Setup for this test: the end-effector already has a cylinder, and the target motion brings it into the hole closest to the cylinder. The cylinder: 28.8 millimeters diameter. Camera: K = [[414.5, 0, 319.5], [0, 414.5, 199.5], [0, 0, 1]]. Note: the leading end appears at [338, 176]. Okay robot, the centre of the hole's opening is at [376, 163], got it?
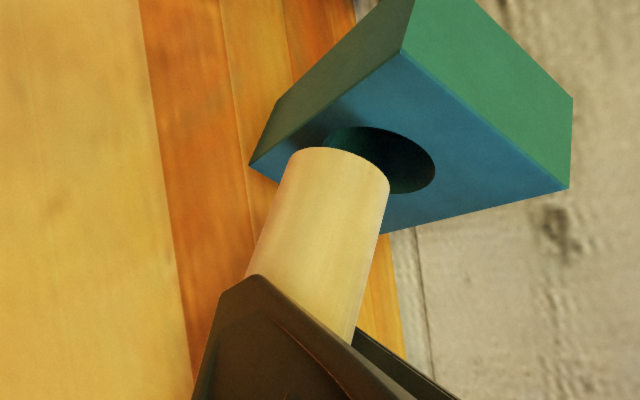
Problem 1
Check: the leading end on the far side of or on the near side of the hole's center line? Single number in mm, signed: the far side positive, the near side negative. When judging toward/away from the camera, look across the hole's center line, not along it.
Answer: -3.0
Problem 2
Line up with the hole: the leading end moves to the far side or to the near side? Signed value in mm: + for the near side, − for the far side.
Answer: -3.0
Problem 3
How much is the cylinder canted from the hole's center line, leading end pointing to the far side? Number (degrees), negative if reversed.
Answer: -1
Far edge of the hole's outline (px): [366, 189]
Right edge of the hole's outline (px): [432, 180]
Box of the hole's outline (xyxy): [321, 126, 435, 194]
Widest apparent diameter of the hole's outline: 116 px
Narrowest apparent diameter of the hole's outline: 62 px
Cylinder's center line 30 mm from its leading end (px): [306, 278]
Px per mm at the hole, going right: 3.5
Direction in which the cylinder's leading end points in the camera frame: [0.29, -0.87, 0.41]
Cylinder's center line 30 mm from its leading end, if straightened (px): [305, 277]
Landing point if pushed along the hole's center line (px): [347, 149]
